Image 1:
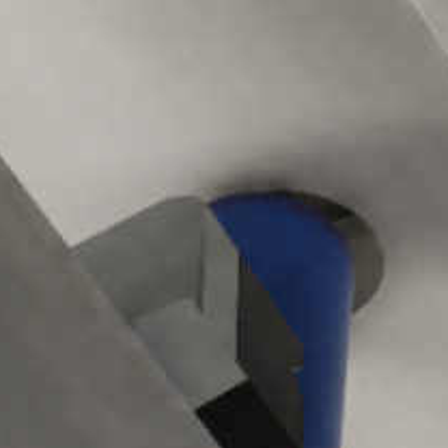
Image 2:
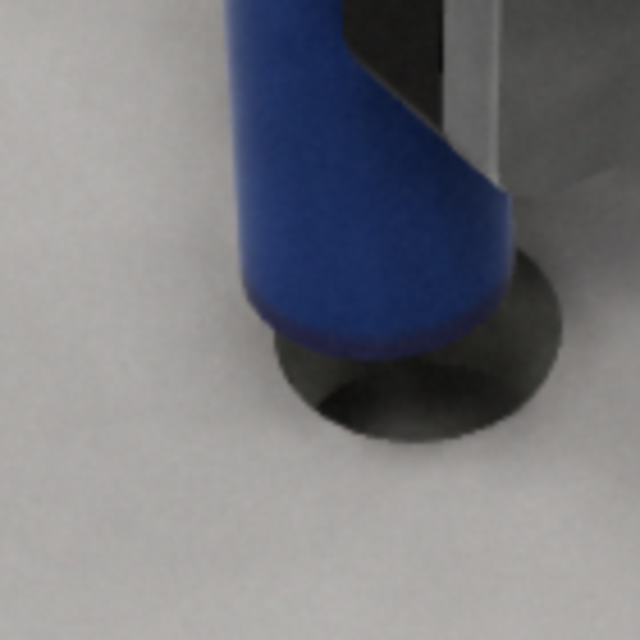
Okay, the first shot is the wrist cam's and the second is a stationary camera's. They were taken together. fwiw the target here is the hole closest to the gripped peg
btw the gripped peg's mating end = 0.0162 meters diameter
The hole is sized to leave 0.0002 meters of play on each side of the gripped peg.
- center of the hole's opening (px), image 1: (288, 262)
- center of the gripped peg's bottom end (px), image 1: (262, 264)
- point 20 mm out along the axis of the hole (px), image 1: (270, 431)
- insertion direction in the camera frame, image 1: [0.06, -0.73, 0.68]
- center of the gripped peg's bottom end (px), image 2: (377, 270)
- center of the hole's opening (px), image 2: (418, 329)
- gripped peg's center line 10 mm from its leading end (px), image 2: (370, 146)
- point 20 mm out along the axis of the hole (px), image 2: (407, 111)
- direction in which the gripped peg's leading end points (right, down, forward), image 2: [0.02, 0.68, 0.73]
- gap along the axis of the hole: 2.9 mm
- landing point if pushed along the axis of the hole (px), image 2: (378, 300)
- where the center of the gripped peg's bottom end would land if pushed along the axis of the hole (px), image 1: (264, 241)

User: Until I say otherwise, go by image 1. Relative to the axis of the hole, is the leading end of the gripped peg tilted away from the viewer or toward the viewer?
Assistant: away

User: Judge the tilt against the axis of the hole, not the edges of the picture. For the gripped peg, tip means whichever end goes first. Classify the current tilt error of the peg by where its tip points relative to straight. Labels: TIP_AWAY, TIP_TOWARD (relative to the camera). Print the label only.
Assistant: TIP_AWAY

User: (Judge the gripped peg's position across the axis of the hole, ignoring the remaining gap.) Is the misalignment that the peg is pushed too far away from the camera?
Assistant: No

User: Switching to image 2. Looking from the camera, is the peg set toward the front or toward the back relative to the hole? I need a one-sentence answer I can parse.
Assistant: It is set toward the back.

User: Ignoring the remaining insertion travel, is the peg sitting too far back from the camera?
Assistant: Yes.
